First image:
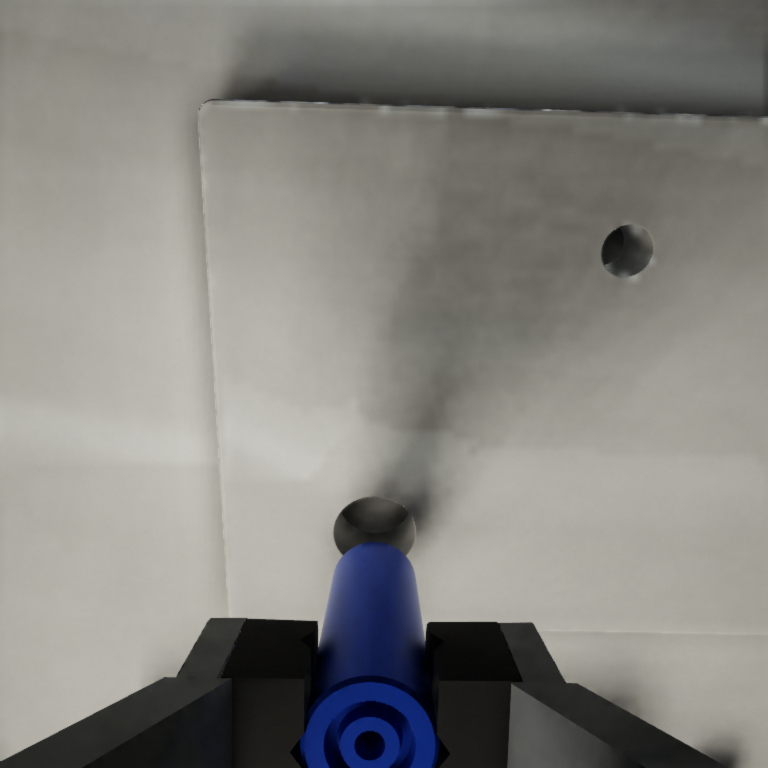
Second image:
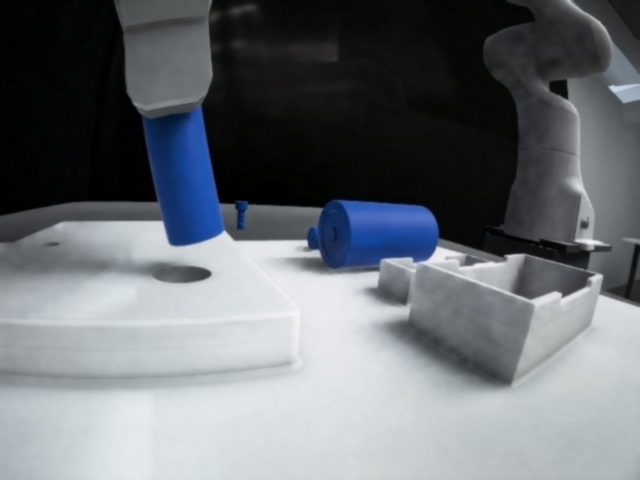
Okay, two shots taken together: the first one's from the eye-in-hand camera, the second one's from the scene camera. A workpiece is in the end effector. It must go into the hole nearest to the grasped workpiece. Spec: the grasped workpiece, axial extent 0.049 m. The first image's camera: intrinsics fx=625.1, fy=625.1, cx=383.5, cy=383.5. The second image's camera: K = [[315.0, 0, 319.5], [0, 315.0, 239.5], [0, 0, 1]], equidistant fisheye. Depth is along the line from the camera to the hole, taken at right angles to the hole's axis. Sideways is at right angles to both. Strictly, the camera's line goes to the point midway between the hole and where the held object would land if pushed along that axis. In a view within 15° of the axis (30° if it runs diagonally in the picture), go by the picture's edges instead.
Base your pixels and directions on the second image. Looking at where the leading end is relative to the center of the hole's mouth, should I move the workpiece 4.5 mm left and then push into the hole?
Not yet. Tilt the workpiece's tail end 15 deg right, pivoting on its leading end. Then make that move, and guide it straight in.
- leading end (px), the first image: (374, 581)
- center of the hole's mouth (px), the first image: (374, 533)
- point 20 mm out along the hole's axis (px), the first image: (374, 595)
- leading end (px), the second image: (197, 237)
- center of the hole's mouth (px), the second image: (181, 273)
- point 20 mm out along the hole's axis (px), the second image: (181, 200)
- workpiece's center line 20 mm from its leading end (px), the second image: (180, 165)
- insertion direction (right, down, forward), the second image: [-0.07, 0.98, 0.17]
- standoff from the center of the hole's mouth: 10.0 mm
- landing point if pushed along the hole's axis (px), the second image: (197, 272)
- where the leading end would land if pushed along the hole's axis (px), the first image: (374, 552)
